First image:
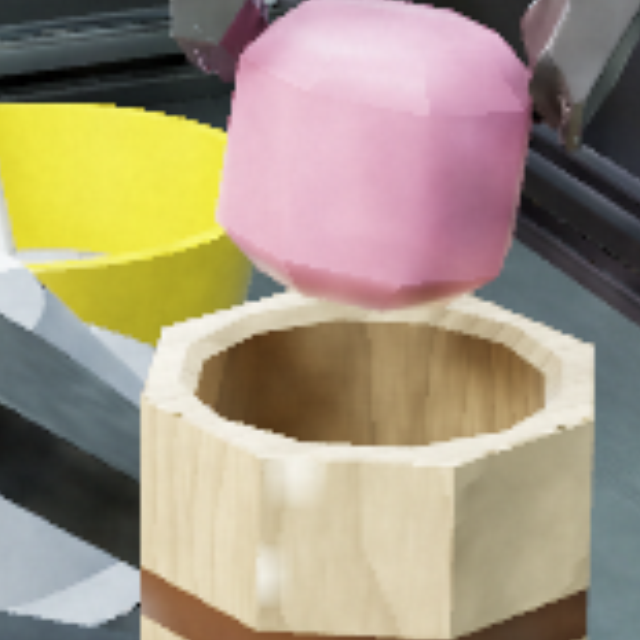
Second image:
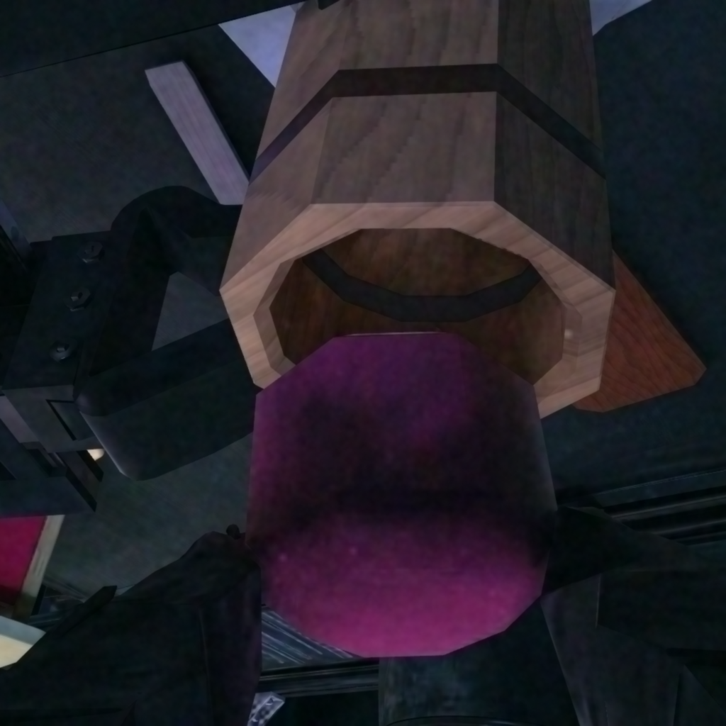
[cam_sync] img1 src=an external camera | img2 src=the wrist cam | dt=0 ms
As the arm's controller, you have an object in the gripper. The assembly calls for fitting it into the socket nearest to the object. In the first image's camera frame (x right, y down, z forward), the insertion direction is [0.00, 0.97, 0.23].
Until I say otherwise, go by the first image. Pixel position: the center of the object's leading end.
(357, 276)
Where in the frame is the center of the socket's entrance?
(373, 370)
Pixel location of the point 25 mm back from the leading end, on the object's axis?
(398, 23)
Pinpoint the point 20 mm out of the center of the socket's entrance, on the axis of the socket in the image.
(375, 170)
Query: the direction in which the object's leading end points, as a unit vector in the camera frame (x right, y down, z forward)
[-0.15, 0.97, 0.18]
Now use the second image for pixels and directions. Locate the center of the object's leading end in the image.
(392, 390)
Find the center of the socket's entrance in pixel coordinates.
(416, 341)
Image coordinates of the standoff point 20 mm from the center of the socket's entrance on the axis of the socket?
(401, 499)
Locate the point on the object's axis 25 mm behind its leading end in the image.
(405, 615)
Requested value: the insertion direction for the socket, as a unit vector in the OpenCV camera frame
[0.11, -0.80, 0.59]
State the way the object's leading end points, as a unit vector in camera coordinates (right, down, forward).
[-0.02, -0.76, 0.65]
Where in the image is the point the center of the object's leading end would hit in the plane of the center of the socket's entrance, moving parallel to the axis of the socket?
(399, 327)
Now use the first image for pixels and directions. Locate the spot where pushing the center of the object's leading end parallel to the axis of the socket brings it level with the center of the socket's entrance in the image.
(356, 360)
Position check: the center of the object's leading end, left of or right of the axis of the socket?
Left
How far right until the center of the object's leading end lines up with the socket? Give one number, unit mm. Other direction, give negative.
1.6
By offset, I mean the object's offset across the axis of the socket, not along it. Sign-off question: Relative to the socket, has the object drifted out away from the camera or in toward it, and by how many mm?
Out away from the camera, 2.5 mm
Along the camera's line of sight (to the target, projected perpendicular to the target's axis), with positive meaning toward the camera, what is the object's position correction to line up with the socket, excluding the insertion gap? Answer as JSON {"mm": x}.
{"mm": 2.5}
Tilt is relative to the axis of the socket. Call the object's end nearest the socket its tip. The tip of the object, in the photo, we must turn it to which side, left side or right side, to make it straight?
right
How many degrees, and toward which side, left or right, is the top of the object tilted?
8 degrees, right
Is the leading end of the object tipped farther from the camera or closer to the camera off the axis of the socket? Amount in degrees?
Closer, 3 degrees
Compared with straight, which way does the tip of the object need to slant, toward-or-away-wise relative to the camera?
Away from the camera
